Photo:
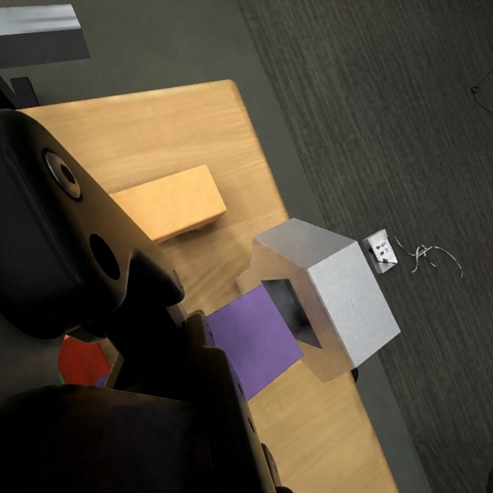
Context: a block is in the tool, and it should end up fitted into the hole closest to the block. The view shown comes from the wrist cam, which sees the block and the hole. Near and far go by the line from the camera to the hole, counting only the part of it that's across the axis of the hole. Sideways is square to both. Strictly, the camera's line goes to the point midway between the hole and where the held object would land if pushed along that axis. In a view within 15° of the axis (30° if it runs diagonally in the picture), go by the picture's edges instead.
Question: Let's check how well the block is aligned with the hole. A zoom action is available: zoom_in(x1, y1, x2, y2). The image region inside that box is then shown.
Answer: zoom_in(180, 210, 370, 400)
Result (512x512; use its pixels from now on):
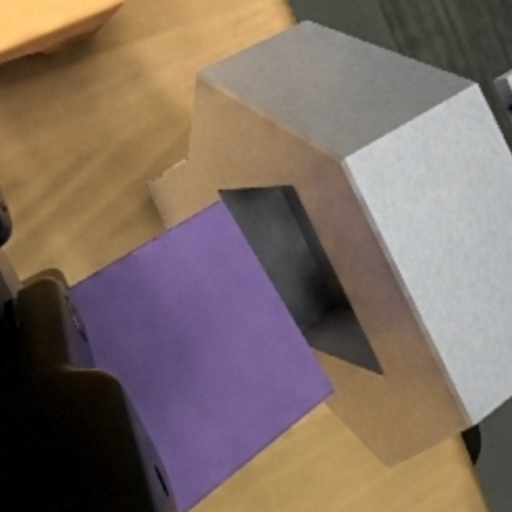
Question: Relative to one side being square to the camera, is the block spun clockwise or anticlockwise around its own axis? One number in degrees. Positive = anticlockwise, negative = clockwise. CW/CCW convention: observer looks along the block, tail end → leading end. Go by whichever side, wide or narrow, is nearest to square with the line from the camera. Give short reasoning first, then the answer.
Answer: Across its leading end, its midline runs from [187, 220] to [285, 391]
Square to the camera, that would run from [183, 223] to [290, 390]
So it's rolled about 7° clockwise
Answer: -7
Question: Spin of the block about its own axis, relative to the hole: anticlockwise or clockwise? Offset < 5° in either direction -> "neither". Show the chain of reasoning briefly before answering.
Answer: Across its leading end, its midline runs from [187, 220] to [285, 391]
Matched to the hole, that would run from [193, 218] to [277, 389]
So it's rolled about 11° anticlockwise
Answer: Anticlockwise
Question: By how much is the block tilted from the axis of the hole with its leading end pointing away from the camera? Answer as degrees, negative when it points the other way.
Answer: +7
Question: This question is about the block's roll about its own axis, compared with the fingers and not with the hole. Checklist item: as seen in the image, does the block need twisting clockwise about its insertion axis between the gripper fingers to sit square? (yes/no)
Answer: Yes
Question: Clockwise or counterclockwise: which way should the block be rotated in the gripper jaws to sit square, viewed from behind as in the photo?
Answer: Clockwise
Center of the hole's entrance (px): [290, 271]
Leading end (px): [235, 304]
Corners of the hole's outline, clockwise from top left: [216, 189], [292, 184], [386, 377], [288, 338]
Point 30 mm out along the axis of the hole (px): [164, 350]
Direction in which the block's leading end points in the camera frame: [0.81, -0.39, 0.45]
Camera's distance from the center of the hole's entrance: 14.8 cm
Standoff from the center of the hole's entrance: 14.0 mm
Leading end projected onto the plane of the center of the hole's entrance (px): [292, 268]
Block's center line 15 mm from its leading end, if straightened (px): [169, 345]
